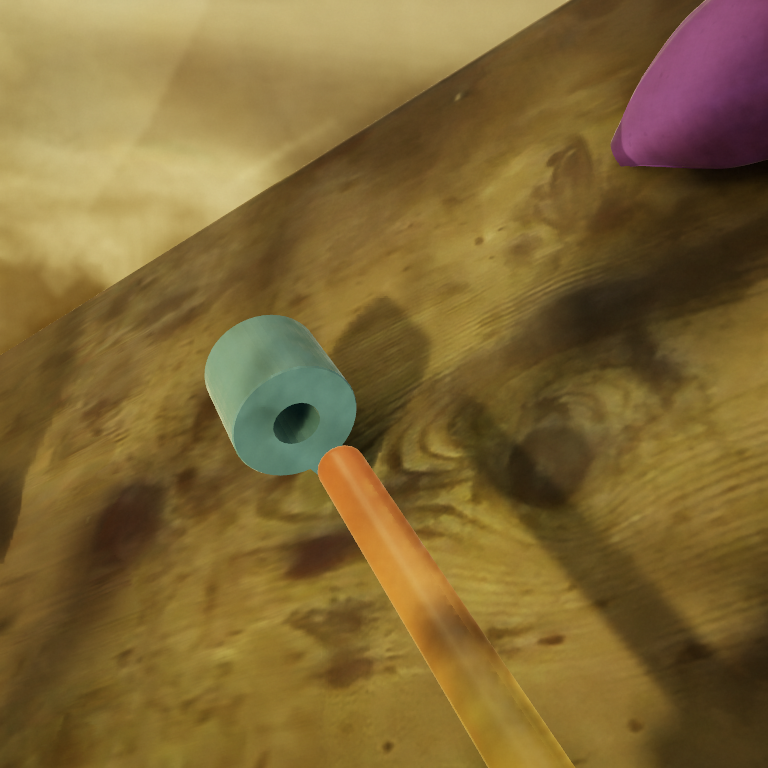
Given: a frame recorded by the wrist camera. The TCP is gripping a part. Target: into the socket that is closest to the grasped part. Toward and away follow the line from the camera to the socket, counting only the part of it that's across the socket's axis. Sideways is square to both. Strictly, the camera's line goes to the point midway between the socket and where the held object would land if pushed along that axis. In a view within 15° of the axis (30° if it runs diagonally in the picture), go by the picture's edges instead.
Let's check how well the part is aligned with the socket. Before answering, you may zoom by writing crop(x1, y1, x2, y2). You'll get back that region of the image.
crop(160, 320, 510, 670)
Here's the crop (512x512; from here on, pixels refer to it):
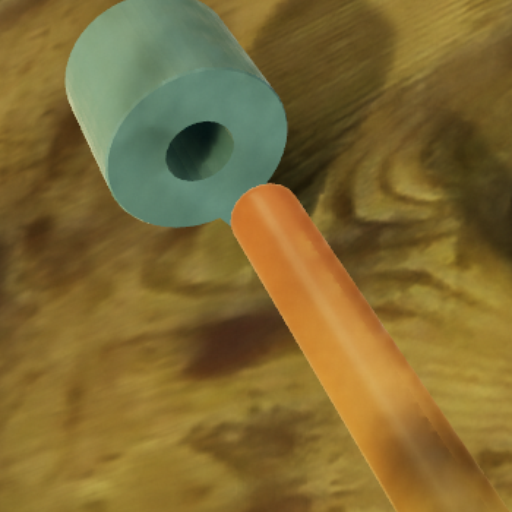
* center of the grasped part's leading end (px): (258, 205)
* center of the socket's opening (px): (200, 151)
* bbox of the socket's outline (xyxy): [165, 121, 233, 180]
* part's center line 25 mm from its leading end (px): (320, 303)
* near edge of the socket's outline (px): (185, 127)
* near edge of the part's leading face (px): (246, 184)
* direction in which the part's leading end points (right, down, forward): [-0.42, -0.52, 0.74]
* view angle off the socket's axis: 40°
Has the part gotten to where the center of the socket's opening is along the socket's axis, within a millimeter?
no
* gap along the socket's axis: 3.24 cm
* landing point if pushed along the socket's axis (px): (195, 105)
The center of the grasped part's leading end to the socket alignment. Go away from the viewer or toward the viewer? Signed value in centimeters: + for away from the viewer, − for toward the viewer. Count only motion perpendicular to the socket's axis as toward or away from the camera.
1.05
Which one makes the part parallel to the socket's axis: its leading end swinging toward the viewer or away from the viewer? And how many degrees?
1° away
